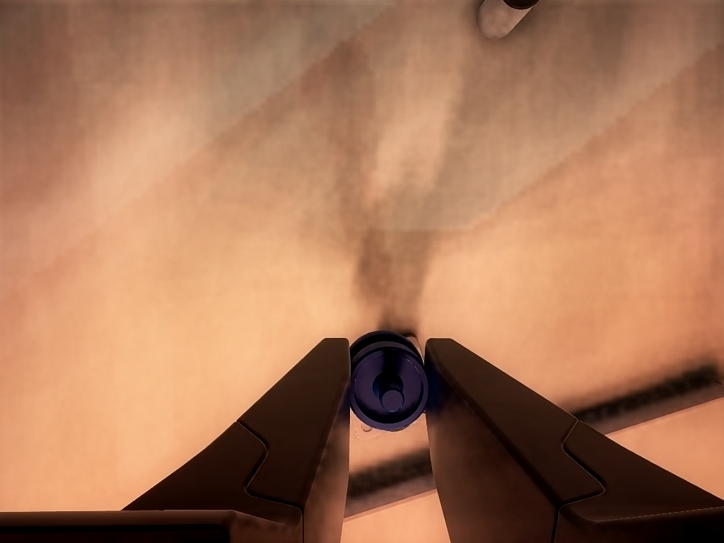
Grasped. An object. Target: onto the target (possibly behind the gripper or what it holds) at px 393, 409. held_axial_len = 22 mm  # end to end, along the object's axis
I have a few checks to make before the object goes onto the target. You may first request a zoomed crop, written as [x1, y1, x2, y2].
[290, 270, 480, 460]
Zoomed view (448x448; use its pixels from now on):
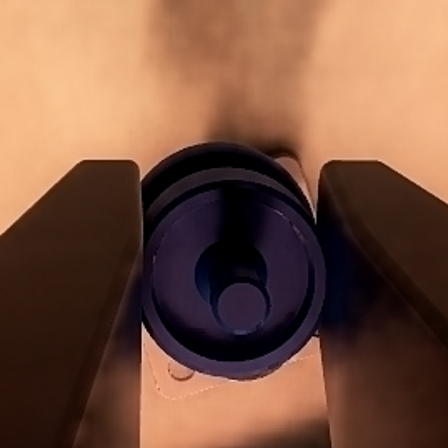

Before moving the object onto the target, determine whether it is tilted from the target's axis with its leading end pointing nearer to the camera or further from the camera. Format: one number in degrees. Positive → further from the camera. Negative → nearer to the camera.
1

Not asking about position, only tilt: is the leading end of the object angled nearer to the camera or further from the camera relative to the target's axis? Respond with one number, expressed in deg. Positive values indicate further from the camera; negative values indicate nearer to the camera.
1

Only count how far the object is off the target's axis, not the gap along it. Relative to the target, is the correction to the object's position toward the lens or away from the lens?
Away from the lens

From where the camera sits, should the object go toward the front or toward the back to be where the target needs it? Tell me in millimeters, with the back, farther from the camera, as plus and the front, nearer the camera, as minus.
+7.6 mm

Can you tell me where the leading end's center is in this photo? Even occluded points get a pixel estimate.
(217, 235)

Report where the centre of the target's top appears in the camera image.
(244, 328)

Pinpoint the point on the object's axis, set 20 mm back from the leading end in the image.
(239, 299)

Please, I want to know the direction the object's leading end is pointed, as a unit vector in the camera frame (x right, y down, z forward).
[-0.04, -0.05, 1.00]

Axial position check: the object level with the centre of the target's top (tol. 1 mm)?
yes

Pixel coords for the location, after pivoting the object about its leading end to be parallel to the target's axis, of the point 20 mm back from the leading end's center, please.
(240, 306)

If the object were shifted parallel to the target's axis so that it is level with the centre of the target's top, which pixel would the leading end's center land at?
(217, 233)
